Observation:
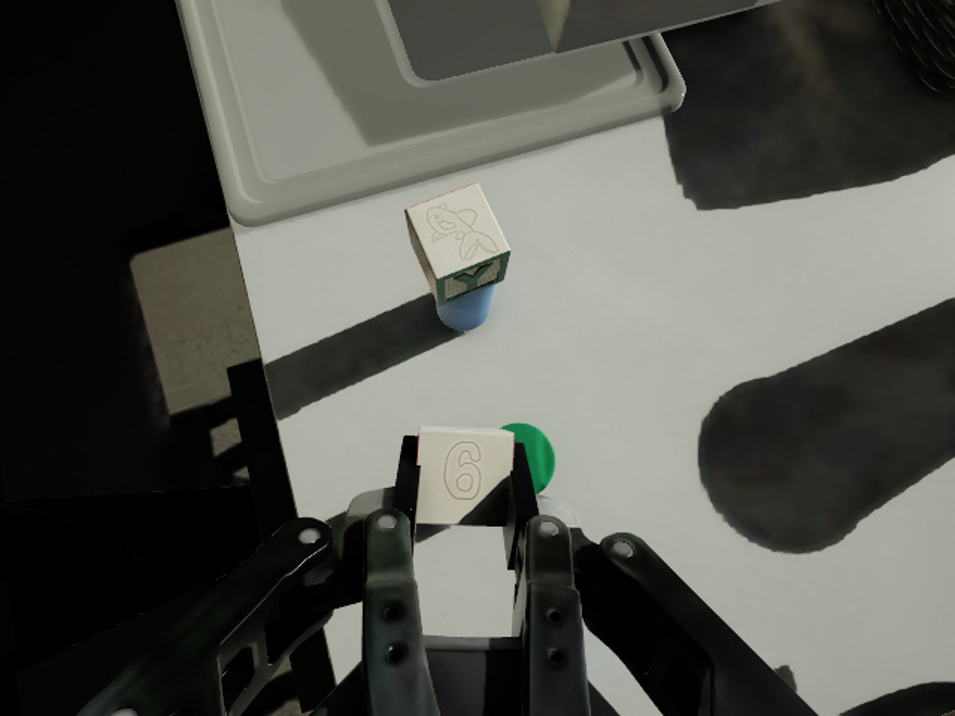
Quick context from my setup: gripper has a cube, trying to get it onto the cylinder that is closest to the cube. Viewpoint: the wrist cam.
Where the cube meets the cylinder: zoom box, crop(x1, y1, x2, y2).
crop(280, 290, 610, 620)
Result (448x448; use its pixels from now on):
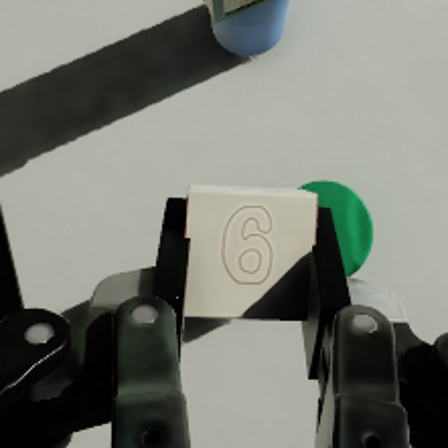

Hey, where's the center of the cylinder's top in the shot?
[324, 231]

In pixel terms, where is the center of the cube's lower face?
[242, 240]

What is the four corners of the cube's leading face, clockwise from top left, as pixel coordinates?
[188, 184], [299, 188], [295, 296], [182, 293]

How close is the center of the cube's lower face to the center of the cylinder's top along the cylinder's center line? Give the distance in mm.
Can't tell exactly from nearly end-on: about 0 to 13 mm. A look from the side would settle it.

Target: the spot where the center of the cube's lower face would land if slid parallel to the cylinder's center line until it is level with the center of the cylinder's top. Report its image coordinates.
[241, 240]

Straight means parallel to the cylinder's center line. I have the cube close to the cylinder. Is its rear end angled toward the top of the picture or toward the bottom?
Bottom

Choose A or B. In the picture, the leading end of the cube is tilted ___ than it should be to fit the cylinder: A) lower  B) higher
B

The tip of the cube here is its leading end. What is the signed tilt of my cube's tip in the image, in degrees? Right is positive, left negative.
-3.4°

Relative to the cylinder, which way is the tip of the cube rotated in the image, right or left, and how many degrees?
Left, 3.4 degrees

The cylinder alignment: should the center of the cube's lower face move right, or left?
right

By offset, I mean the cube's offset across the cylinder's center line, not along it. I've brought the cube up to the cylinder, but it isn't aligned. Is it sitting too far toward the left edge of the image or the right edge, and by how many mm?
The left edge, 23.5 mm

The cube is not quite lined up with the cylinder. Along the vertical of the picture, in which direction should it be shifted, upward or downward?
Upward
